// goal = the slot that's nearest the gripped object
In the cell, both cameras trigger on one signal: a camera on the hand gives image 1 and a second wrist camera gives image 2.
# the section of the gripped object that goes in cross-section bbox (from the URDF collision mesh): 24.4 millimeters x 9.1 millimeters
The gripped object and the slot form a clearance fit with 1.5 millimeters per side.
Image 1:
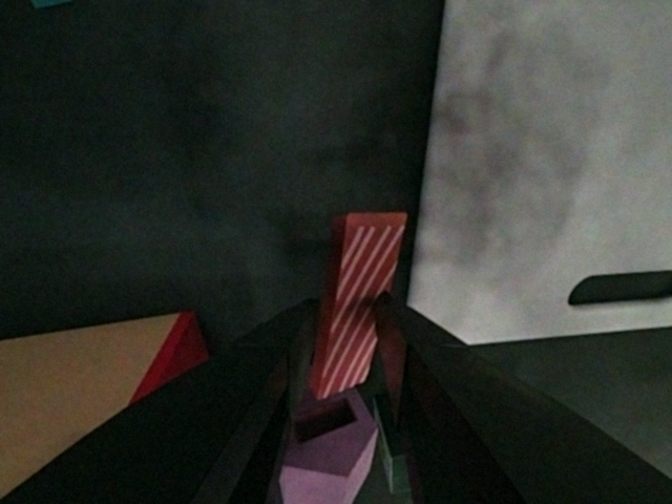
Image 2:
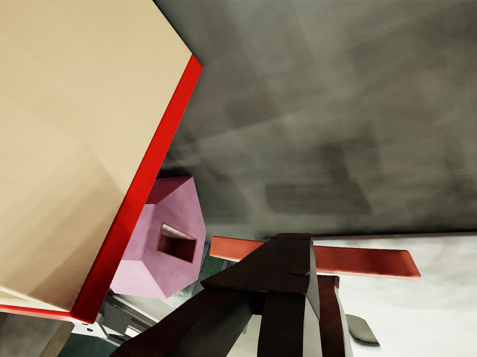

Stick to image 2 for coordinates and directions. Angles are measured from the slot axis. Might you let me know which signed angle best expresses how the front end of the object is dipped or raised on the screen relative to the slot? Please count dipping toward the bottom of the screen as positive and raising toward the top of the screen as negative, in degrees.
-3°
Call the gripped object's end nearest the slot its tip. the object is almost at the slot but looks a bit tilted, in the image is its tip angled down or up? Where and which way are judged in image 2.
its tip is angled up.
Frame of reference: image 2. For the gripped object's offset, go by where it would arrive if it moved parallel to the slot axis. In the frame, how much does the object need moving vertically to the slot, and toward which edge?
1.5 mm, toward the top edge
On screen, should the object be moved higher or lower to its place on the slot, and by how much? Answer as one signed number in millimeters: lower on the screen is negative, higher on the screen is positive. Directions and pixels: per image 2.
+1.5 mm
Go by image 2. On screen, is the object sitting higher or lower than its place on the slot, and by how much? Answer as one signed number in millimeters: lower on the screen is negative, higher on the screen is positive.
-1.5 mm
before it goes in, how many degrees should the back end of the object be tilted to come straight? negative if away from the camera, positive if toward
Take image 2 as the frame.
+2°
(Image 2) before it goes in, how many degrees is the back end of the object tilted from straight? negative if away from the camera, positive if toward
-2°
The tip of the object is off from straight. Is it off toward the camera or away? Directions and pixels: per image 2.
toward
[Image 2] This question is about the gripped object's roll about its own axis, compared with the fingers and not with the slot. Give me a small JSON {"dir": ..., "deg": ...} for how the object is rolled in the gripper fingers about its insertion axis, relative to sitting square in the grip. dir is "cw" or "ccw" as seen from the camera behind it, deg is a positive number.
{"dir": "ccw", "deg": 33}
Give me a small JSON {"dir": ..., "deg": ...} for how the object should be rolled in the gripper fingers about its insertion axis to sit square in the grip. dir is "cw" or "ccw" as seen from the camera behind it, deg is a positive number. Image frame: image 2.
{"dir": "cw", "deg": 33}
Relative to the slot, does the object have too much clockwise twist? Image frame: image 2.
No.
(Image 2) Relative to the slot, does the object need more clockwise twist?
Yes.
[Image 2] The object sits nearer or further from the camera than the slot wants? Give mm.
Further, 4.4 mm.
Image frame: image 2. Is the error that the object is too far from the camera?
Yes
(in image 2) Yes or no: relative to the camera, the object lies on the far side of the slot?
Yes
